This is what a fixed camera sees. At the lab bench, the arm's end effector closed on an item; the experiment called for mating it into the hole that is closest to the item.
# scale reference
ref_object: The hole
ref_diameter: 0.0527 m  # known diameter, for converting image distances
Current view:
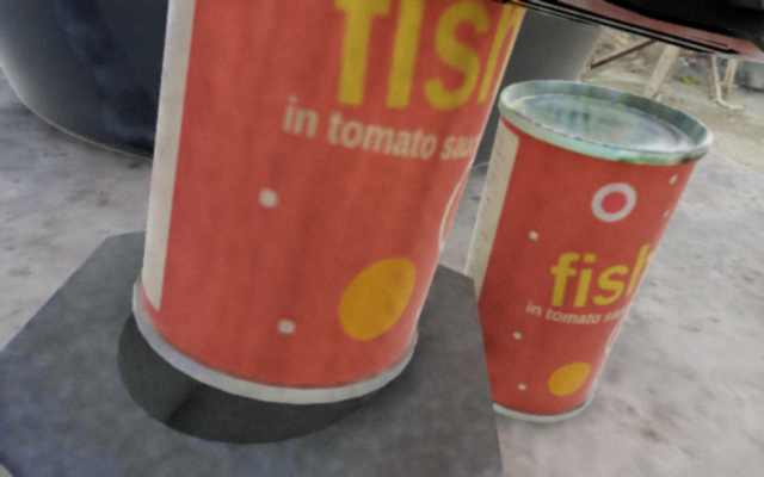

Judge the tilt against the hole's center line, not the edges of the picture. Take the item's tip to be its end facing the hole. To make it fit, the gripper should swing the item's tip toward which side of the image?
Right
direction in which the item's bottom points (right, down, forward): [-0.26, 0.88, 0.39]
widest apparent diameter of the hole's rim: 281 px
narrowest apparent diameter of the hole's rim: 190 px

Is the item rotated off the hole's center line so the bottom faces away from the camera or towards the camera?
towards

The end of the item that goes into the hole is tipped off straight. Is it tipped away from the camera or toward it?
toward
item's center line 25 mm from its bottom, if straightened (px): (283, 187)
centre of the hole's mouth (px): (265, 327)

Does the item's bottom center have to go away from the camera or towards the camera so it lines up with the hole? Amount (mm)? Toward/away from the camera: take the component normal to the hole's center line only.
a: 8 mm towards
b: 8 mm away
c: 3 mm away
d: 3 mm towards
c

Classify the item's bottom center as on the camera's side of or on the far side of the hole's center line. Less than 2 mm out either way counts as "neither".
camera's side
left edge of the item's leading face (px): (135, 289)
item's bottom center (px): (283, 307)

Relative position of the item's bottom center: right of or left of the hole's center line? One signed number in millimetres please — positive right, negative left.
3

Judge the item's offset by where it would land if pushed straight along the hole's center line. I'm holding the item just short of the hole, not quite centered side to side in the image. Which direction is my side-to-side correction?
Leftward.
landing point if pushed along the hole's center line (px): (283, 337)
